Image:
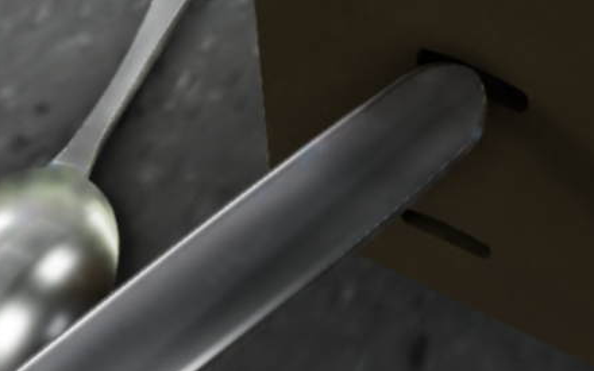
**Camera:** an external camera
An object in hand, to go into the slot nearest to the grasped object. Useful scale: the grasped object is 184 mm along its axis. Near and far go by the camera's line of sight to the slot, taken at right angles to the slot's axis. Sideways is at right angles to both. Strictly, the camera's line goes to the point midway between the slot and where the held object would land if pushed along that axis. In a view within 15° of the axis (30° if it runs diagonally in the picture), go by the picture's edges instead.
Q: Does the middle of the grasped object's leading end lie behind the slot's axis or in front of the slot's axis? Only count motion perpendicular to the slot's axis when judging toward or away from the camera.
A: in front
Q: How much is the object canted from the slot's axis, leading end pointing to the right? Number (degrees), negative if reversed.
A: 19
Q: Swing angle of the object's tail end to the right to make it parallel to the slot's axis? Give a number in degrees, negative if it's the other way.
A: 19
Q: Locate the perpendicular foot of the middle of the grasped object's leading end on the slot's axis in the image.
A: [467, 86]
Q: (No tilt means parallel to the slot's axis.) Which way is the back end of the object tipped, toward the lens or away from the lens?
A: Away from the lens
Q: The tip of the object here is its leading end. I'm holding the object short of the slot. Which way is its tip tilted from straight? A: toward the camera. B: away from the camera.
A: A
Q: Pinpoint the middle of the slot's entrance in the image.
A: [472, 78]
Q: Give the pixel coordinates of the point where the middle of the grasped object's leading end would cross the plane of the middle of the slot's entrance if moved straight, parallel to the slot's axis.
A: [480, 68]
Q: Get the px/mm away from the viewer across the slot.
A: 5.3
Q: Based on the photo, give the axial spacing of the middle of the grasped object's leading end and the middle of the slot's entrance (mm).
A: 1.1
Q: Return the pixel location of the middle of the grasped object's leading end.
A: [476, 76]
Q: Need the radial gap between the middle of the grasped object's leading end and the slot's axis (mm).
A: 2.4
